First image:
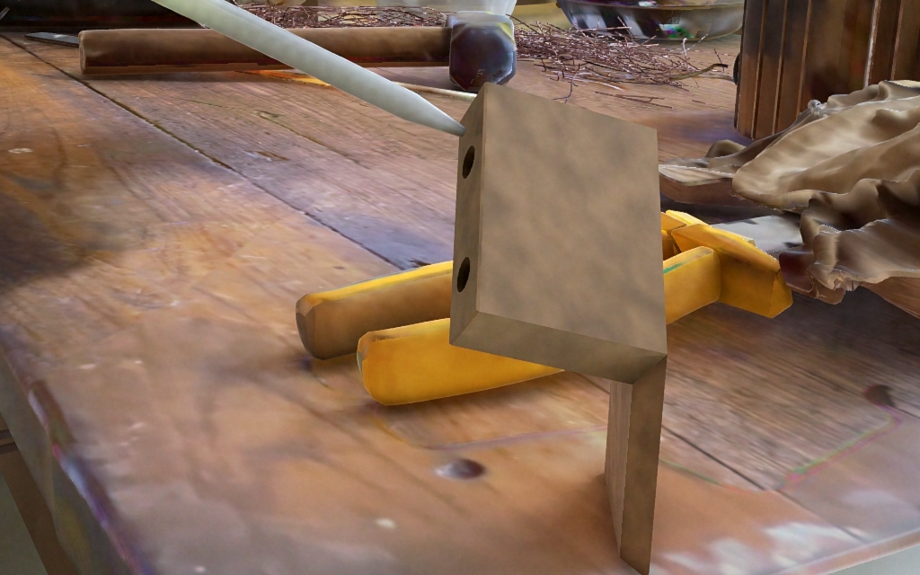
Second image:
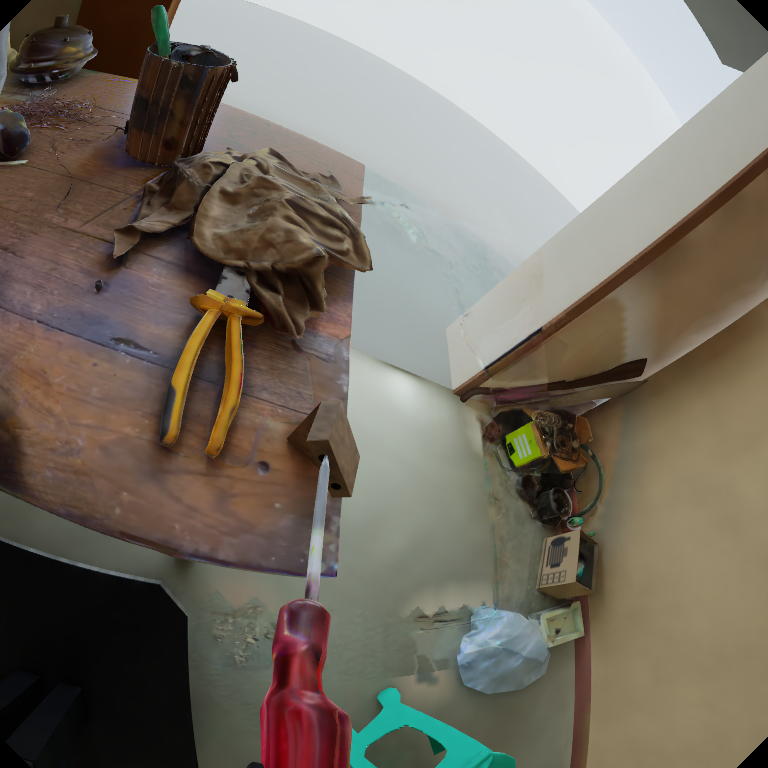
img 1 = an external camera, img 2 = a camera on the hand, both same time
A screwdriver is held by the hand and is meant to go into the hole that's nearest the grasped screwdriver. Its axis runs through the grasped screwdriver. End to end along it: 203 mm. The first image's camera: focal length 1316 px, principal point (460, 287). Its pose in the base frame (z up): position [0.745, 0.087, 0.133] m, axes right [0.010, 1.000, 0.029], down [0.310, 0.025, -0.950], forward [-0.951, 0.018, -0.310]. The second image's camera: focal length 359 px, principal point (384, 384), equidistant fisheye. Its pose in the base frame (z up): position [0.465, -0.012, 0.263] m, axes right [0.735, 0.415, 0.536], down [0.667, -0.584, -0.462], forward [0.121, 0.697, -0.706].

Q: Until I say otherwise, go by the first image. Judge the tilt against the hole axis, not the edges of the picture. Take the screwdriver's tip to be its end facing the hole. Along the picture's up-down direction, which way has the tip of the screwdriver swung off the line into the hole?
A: Downward
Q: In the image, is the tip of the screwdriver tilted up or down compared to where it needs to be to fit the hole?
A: down
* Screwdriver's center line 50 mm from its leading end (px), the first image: (227, 18)
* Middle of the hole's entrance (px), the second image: (323, 458)
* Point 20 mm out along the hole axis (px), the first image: (371, 136)
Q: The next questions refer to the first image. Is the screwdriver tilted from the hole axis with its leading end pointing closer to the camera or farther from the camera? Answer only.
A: Farther
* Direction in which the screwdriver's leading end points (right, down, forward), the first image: [0.85, 0.37, 0.36]
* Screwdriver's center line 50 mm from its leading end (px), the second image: (317, 521)
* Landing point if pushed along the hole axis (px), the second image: (327, 453)
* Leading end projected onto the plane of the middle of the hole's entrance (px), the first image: (475, 135)
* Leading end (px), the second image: (326, 456)
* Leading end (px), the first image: (463, 132)
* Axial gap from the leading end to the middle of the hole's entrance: 2 mm
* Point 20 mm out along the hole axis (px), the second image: (315, 484)
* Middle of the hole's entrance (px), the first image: (468, 161)
